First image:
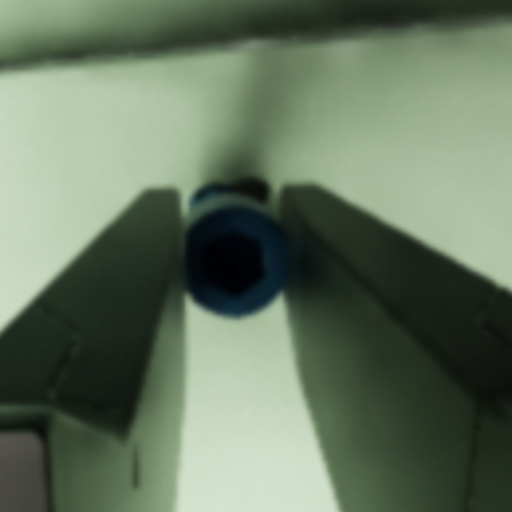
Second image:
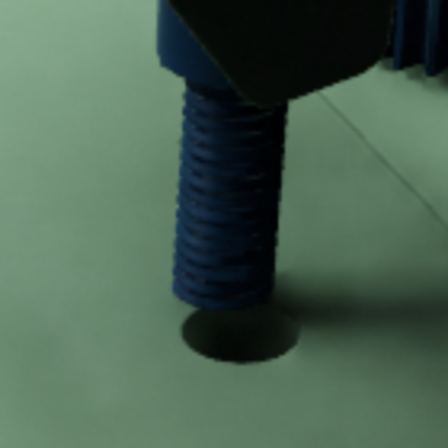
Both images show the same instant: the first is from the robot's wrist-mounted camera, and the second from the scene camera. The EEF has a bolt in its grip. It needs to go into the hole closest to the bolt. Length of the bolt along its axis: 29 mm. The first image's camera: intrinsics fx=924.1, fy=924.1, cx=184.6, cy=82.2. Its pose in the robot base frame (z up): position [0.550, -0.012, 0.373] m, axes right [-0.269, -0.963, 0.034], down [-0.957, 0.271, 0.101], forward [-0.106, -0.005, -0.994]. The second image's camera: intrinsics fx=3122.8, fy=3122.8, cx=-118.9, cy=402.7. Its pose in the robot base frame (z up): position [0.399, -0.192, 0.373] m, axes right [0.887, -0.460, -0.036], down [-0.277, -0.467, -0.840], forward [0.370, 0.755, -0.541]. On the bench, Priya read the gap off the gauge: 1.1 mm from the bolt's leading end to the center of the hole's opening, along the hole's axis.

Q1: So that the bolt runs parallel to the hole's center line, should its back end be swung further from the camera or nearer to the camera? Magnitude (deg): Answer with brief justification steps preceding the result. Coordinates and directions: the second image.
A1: Leading end at (222, 286)
10 mm back along its center line: (229, 175)
If it were straight, that would be at (225, 176)
The difference has a component of 0.6 px further from the camera
At about 6.18 px/mm, that's 0.6 / 6.18 = 0.1 mm
Its back end leans asin(0.1 / 10) = 1° that way, so its leading end points nearer to the camera
Answer: nearer, 1°

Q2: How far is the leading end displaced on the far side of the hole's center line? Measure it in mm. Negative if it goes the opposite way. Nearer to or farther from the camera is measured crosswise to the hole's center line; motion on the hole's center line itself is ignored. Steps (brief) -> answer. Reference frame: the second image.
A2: The second image: leading end at (222, 286), hole at (240, 331)
The first image: leading end at (216, 210), hole at (251, 208)
Let g be the gap along the axis, d the offset away from the second image's camera, and s the offset to the right in the second image
s ≈ -1.5 mm
In the second image it looks 3.5 mm out along the axis: 0.85 g + 0.52 d = 3.5
In the first image it looks -1.8 mm out along the axis: 0.26 g - 0.65 d - 0.72 s = -1.8
Solving: g = 1.1 mm, d = 4.9 mm
Answer: 4.9
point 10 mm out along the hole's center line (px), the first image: (259, 226)
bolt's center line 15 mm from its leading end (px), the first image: (224, 235)
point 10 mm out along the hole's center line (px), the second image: (244, 220)
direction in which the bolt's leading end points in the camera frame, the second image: [0.00, 0.84, 0.54]
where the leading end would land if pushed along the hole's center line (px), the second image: (222, 298)
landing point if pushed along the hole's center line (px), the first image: (215, 208)
